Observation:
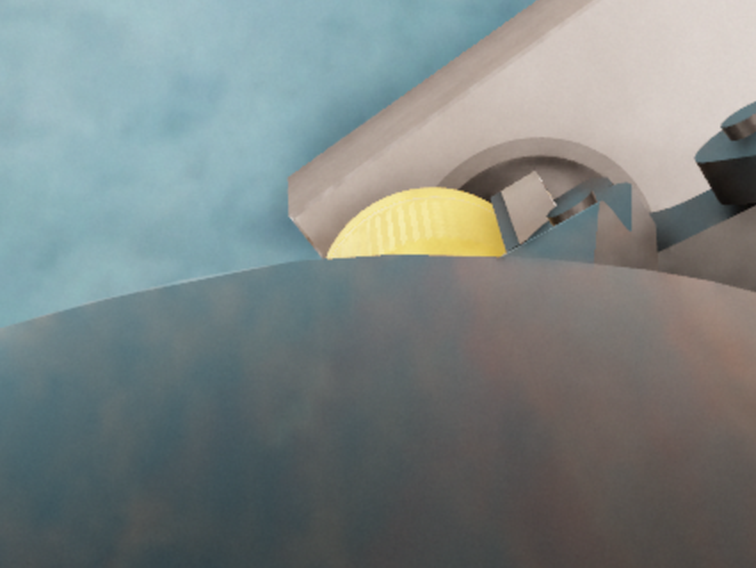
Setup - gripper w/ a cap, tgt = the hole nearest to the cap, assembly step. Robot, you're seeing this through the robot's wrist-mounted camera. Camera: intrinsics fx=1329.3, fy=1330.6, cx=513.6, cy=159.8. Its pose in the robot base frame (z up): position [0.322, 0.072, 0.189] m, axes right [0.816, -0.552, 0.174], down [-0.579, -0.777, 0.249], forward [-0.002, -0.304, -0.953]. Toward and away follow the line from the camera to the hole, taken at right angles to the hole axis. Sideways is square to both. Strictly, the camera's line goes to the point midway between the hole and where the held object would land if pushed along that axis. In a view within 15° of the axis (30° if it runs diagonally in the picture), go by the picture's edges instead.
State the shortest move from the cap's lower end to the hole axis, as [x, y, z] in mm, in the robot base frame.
[13.4, -6.7, 0.0]

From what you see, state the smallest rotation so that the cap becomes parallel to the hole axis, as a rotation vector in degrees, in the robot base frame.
[1, 3, 0]

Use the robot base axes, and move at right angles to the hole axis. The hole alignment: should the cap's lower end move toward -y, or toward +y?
-y

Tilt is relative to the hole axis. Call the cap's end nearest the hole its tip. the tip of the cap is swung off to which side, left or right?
right

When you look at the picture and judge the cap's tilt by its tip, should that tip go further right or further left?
The tip should go further left.

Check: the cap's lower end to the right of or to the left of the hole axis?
left

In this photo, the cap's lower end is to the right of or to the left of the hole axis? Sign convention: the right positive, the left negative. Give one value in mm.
-14.4

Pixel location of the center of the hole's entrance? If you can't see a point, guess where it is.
(534, 262)

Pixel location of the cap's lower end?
(430, 293)

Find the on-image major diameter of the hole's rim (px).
220 px

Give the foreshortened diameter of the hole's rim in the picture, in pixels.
203 px

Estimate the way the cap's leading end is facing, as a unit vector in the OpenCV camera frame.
[-0.12, -0.26, 0.96]

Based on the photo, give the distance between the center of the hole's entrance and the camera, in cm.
18.2 cm

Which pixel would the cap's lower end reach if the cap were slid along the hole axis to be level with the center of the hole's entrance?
(426, 282)

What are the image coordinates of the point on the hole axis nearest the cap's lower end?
(540, 273)
